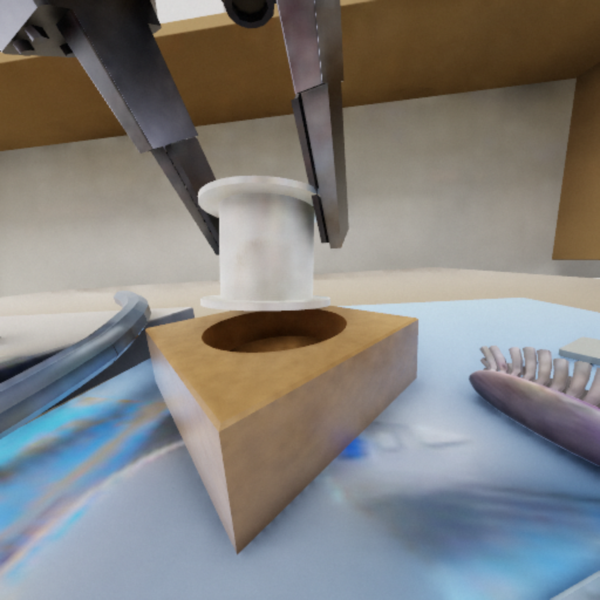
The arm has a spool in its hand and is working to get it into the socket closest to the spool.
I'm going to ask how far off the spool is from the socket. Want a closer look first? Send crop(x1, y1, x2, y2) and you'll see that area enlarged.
crop(90, 130, 350, 390)
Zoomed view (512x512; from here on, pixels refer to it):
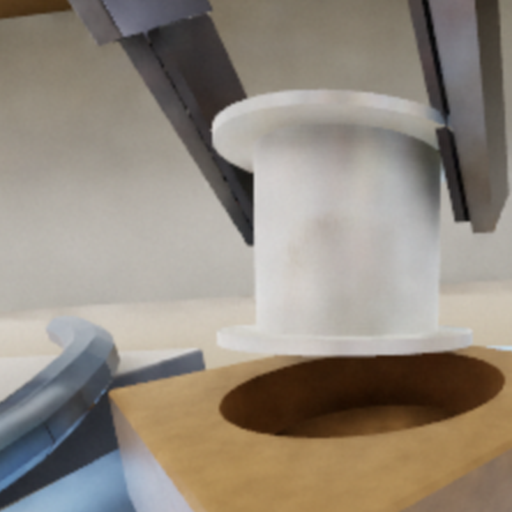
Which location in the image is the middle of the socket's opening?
x=366, y=381
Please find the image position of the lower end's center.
x=350, y=340
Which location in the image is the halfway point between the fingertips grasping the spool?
x=367, y=217
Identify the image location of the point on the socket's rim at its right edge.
x=497, y=367
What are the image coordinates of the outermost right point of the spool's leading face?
x=467, y=339
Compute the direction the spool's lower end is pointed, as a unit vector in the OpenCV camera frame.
[-0.01, 1.00, 0.08]
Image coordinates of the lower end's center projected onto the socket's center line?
x=363, y=348
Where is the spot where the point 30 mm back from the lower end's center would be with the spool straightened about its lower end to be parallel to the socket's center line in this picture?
x=335, y=188
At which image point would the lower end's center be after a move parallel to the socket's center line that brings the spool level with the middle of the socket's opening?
x=352, y=369
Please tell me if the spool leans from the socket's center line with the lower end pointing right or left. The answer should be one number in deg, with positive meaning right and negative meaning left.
-5.2
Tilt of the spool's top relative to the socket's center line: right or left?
Right
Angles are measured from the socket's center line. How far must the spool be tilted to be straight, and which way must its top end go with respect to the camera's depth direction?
5.0 degrees, top end toward the camera
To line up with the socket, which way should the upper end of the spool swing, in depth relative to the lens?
Toward the lens
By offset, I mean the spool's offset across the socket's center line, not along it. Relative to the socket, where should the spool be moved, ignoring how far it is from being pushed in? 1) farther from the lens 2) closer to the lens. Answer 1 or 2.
2
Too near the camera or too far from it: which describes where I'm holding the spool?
Too far from it.
